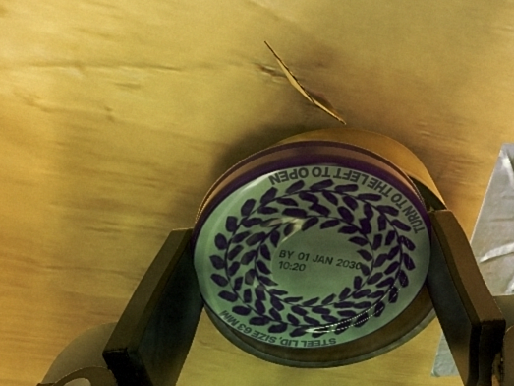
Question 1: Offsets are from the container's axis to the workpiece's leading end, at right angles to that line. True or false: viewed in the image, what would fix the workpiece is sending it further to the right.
True

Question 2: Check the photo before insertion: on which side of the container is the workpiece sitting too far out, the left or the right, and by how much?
The left, 5 mm

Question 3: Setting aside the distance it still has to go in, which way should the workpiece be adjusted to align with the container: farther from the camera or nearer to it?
Farther
